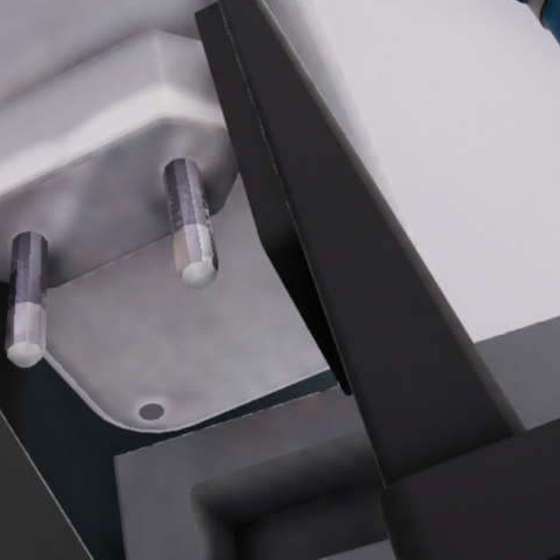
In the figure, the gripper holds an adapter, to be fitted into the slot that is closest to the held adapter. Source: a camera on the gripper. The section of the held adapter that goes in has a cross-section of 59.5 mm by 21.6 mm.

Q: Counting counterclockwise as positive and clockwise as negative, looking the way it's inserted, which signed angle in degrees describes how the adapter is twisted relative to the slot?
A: 2°

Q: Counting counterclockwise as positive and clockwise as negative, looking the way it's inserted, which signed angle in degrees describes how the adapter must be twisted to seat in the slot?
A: -2°

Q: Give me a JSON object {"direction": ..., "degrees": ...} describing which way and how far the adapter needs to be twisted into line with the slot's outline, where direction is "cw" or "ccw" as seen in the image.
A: {"direction": "cw", "degrees": 2}

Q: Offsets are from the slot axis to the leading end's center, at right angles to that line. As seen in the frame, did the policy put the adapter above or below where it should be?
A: Above

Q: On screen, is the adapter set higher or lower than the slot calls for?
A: higher

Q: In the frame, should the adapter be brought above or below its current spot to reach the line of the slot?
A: Below

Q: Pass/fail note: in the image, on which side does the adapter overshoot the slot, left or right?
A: Left

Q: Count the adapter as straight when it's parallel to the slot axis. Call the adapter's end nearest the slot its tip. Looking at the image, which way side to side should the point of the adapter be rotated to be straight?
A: Left

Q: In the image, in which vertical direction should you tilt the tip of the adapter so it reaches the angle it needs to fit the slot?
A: Up

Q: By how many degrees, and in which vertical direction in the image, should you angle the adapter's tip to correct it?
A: 12° up

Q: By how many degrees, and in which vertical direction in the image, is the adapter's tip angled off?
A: 12° down
